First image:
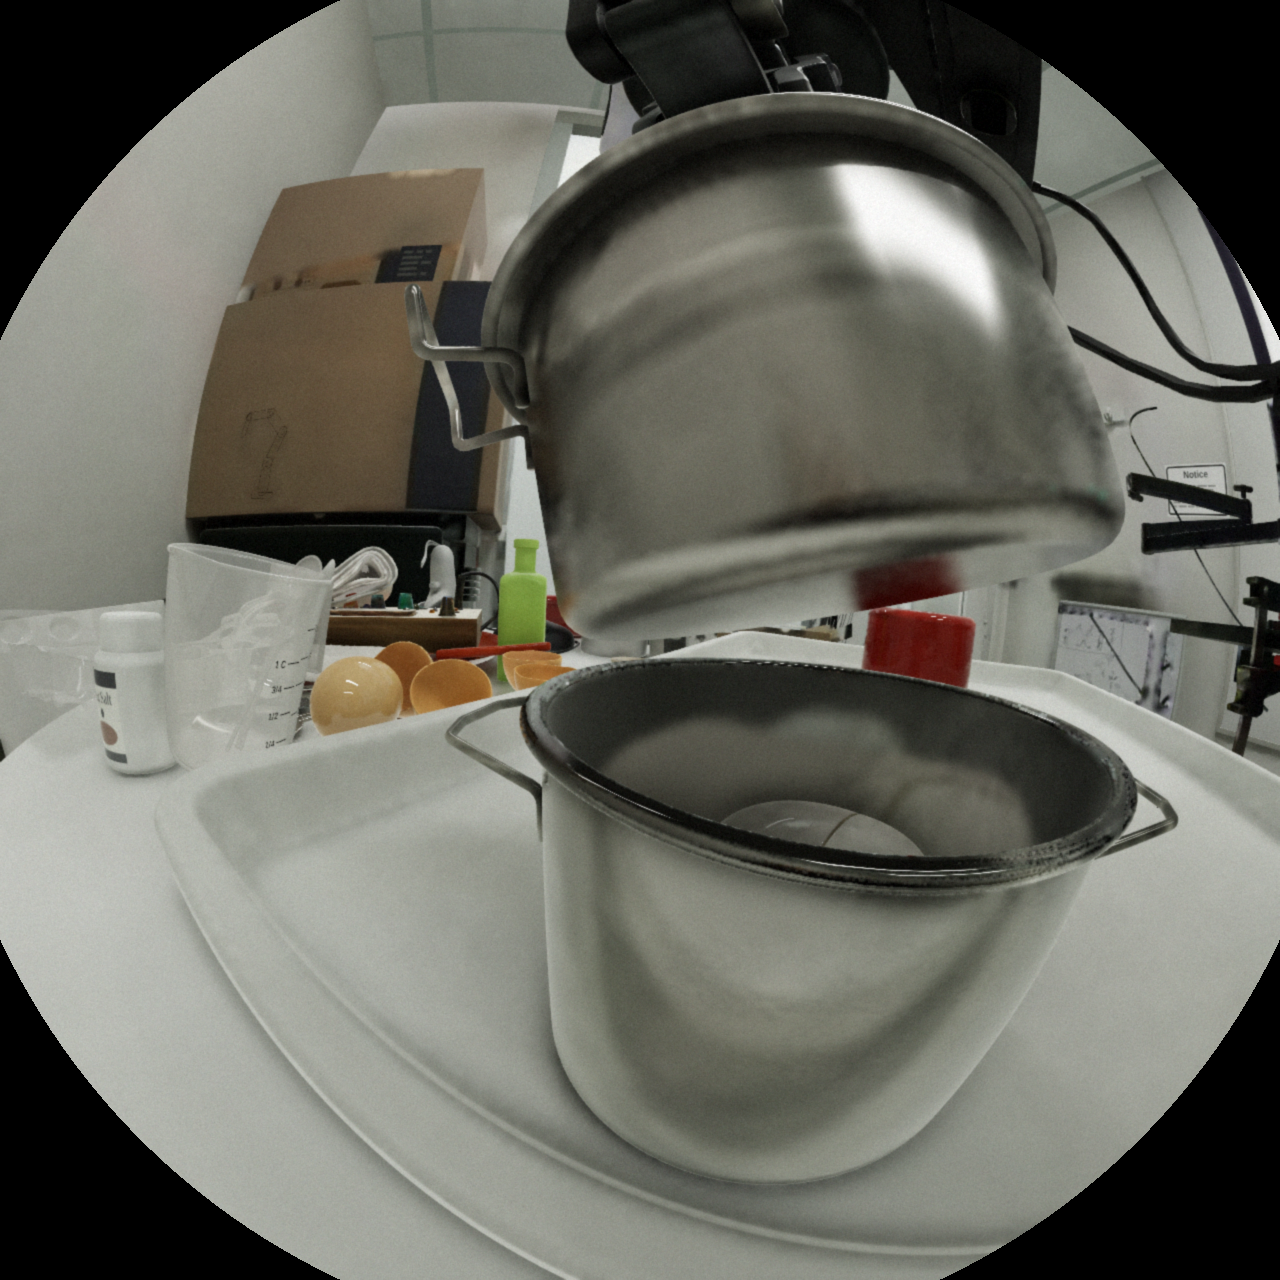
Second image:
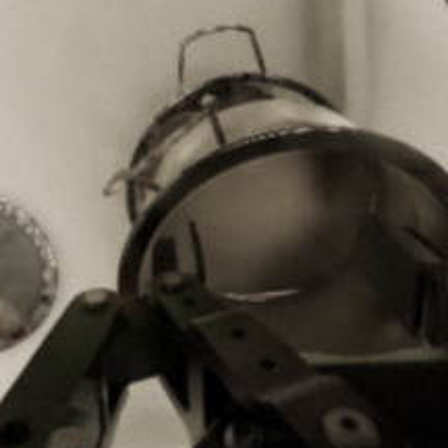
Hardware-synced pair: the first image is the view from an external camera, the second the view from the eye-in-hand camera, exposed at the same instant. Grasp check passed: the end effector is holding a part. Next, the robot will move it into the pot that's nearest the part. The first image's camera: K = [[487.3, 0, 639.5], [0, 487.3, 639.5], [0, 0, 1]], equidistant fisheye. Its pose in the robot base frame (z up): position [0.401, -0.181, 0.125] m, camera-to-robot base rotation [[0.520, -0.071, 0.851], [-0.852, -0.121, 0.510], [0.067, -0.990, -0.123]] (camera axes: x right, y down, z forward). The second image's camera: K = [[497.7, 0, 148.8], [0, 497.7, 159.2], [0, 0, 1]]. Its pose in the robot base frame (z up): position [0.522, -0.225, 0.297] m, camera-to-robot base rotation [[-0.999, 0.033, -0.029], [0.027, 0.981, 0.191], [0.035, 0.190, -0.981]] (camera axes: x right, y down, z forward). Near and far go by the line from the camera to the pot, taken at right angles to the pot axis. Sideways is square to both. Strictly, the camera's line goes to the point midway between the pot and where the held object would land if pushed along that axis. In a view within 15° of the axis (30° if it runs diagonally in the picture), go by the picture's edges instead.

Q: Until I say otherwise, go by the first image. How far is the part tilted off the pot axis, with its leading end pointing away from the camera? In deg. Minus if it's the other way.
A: -4
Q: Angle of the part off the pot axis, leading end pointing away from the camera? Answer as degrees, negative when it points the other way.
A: -4
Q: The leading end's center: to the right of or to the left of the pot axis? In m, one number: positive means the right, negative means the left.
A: 0.000
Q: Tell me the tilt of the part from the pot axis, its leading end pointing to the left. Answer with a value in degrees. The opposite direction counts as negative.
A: -15
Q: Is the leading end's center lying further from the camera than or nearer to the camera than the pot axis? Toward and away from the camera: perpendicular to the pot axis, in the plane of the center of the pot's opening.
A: Nearer
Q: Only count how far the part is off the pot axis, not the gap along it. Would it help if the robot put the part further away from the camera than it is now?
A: Yes
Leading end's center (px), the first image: (851, 602)
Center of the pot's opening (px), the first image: (837, 708)
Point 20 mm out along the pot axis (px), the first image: (851, 582)
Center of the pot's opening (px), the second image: (248, 196)
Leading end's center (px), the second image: (263, 207)
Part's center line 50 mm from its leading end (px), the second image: (300, 306)
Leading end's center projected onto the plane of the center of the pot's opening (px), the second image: (252, 195)
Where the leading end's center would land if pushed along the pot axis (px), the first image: (838, 711)
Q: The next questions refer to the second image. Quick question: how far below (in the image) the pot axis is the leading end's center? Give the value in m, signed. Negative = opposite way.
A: 0.000
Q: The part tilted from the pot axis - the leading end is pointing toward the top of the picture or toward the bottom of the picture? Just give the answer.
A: Up
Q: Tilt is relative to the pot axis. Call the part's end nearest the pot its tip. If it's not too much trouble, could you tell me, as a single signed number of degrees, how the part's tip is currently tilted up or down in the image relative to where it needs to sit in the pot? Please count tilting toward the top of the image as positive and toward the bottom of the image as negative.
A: +16°
